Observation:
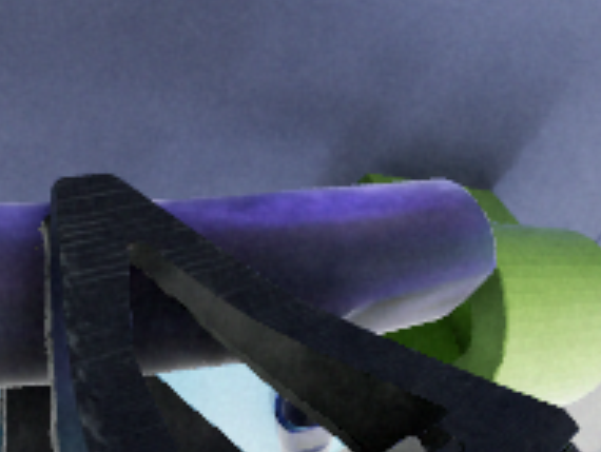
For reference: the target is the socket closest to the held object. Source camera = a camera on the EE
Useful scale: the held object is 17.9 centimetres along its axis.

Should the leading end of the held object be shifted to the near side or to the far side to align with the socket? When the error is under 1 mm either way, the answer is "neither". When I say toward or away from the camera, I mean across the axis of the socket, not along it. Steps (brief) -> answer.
Leading end at [443, 248], socket at [419, 324]
Gap along the axis ≈ 4.4 mm
Pushed straight in, it lands at [454, 249]
Its miss has a component of 31.8 px to the near side
Scale that way ≈ 3.01 px/mm
Offset = 31.8 / 3.01 = 10.6 mm
Answer: far side
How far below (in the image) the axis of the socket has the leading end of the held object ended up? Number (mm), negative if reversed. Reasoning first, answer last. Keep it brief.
Leading end at [443, 248], socket at [419, 324]
Gap along the axis ≈ 4.4 mm
Pushed straight in, it lands at [454, 249]
Its miss has a component of 75.5 px toward the top of the picture
Scale that way ≈ 3.99 px/mm
Offset = 75.5 / 3.99 = 18.9 mm
Answer: -18.9
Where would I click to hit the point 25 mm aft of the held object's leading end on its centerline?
[365, 262]
